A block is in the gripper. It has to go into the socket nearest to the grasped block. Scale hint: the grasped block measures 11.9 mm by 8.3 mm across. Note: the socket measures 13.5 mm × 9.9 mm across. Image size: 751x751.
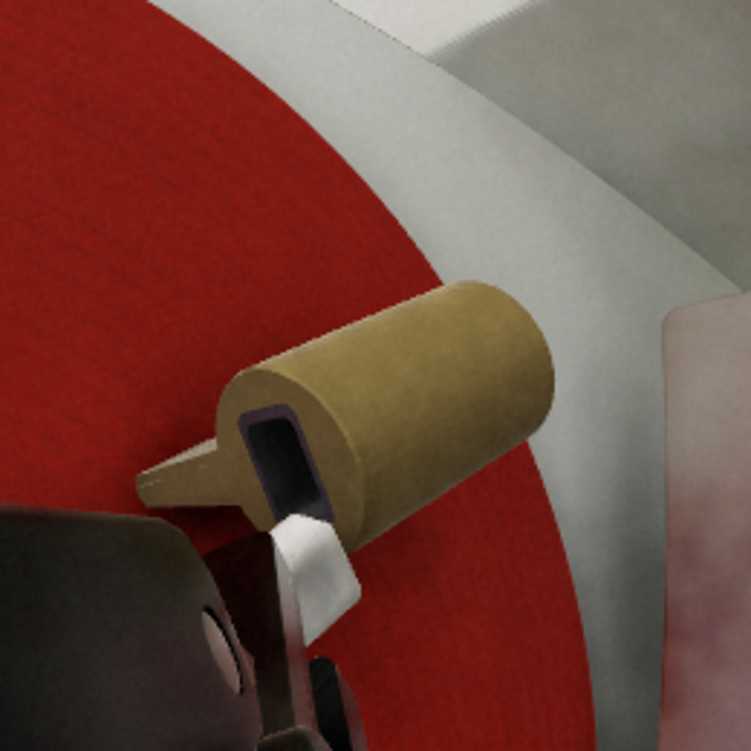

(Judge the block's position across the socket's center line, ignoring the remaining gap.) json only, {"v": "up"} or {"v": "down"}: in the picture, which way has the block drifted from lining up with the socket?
{"v": "down"}

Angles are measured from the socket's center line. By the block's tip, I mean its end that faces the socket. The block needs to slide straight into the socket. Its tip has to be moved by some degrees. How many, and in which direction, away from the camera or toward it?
11 degrees, away from the camera.

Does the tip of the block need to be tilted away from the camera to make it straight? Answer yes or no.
yes

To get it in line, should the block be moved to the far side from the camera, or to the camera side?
To the far side from the camera, 4.1 mm.

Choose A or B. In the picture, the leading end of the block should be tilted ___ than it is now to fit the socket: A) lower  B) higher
A

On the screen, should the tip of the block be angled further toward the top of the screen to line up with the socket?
No

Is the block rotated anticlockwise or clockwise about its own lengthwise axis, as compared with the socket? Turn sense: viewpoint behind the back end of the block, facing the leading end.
clockwise

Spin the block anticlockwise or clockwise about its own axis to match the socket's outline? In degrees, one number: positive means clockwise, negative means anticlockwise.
-11

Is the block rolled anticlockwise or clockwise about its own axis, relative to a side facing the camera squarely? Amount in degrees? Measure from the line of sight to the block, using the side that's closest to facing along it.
34 deg clockwise
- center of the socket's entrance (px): [284, 469]
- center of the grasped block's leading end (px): [330, 551]
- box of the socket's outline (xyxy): [243, 414, 328, 519]
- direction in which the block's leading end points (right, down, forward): [0.72, -0.60, 0.36]
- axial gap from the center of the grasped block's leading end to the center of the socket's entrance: 0.33 cm
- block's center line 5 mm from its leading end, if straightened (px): [302, 569]
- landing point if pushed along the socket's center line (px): [349, 540]
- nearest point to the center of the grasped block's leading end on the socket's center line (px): [266, 479]
